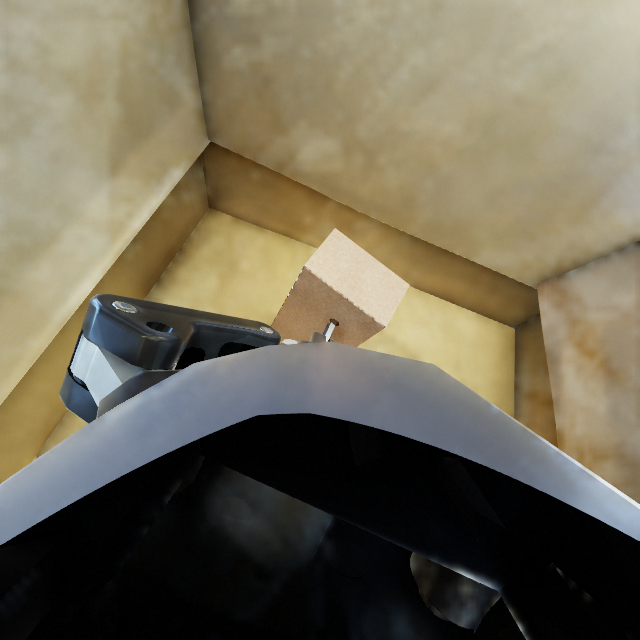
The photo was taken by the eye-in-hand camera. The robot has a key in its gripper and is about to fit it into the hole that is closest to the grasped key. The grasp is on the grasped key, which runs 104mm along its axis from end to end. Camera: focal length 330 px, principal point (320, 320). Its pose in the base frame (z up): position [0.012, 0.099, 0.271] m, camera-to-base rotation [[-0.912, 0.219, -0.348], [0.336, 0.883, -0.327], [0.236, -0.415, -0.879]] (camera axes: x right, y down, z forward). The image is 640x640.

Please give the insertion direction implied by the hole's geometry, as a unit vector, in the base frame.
[-0.78, -0.62, 0.00]
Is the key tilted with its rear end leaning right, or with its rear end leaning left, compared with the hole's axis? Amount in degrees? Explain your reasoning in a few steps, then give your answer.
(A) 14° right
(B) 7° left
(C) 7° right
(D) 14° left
Leading end at (331, 325)
10 mm back along its center line: (325, 338)
If it were straight, that would be at (322, 338)
The difference has a component of 2.4 px right
At about 1.79 px/mm, that's 2.4 / 1.79 = 1.3 mm
Its rear end leans asin(1.3 / 10) = 7° that way, so its leading end points left
Final answer: C
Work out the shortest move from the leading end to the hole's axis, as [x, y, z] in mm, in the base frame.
[-0.2, 0.2, -1.6]
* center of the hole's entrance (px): (334, 322)
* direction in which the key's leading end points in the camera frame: [0.33, -0.68, 0.65]
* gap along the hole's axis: 3.9 mm
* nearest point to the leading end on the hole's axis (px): (331, 327)
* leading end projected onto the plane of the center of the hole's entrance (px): (334, 320)
